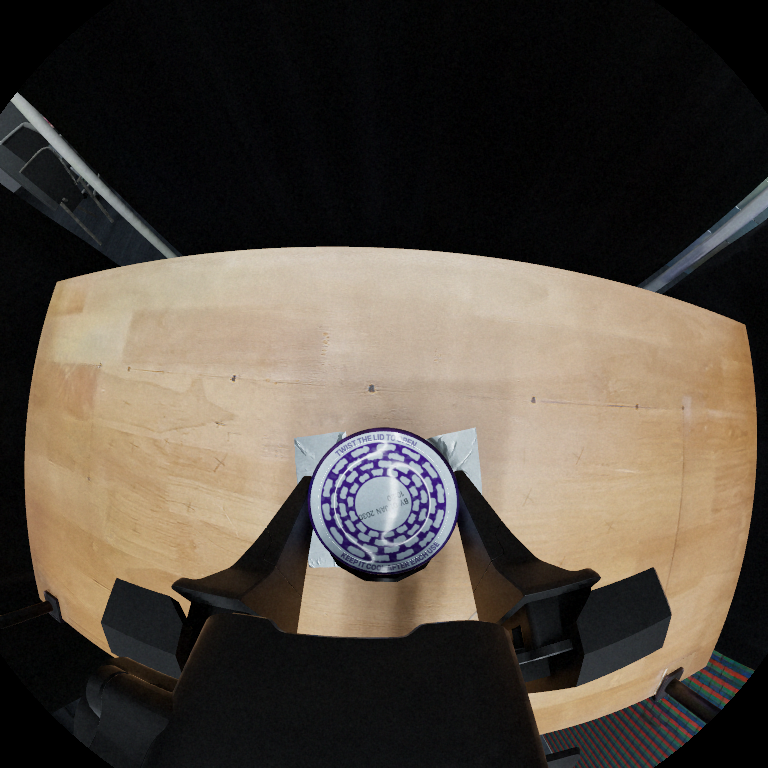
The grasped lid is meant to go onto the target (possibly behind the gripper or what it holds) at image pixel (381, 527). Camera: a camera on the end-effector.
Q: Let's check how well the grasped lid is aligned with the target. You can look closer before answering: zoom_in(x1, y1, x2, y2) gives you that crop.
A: zoom_in(280, 320, 580, 620)
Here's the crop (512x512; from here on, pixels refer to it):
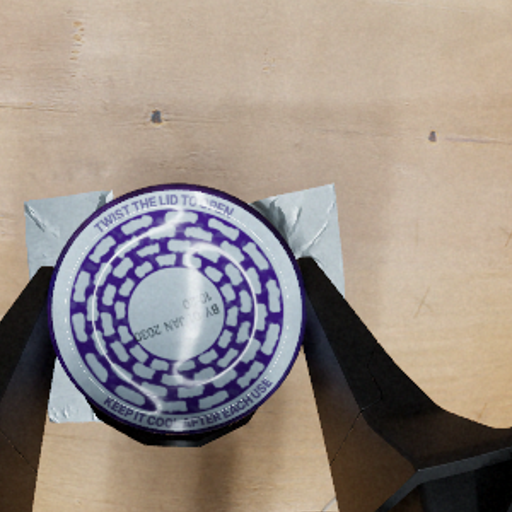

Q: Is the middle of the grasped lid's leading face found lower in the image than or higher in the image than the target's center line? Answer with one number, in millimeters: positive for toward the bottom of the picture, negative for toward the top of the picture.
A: -14.6

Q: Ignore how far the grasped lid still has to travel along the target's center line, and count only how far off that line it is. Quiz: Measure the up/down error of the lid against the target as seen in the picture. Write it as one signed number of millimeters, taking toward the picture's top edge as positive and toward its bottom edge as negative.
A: +14.6 mm

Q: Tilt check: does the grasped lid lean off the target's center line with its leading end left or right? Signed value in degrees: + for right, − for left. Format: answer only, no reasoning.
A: 0

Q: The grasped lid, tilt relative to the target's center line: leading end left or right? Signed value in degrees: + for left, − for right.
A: 0

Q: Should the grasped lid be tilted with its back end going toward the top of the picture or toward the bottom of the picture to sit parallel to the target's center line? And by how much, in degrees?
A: Down, 1 deg
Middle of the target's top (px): x=173, y=354
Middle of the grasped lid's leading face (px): x=177, y=308
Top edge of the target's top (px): x=173, y=249
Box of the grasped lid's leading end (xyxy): [53, 183, 303, 425]
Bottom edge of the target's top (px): x=173, y=448
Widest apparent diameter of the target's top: 213 px
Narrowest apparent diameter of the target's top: 196 px
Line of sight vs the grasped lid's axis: 10 deg
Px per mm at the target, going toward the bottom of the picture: 3.4
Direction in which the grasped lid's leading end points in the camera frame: [0.03, 0.19, 0.98]
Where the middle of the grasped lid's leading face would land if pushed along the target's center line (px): x=178, y=304
